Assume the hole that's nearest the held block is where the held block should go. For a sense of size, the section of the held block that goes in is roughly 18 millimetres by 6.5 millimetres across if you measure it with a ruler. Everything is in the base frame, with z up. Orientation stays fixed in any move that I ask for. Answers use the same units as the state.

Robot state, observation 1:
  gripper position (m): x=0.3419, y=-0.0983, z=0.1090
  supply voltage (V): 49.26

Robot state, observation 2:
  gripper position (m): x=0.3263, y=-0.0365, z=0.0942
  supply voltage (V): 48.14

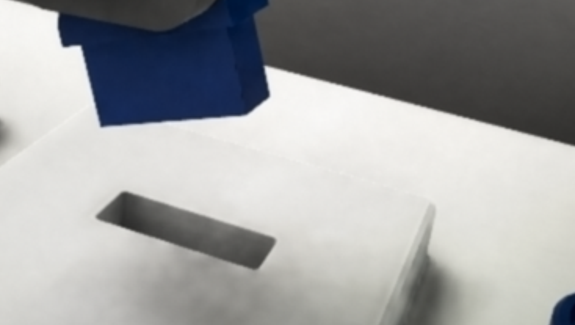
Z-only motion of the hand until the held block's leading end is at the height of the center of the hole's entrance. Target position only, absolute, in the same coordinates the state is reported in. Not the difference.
x=0.3263, y=-0.0365, z=0.0803
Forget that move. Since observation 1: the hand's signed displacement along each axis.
x=-0.0156, y=0.0618, z=-0.0148
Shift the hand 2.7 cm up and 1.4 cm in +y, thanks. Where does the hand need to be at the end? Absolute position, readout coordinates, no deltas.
x=0.3263, y=-0.0225, z=0.1212
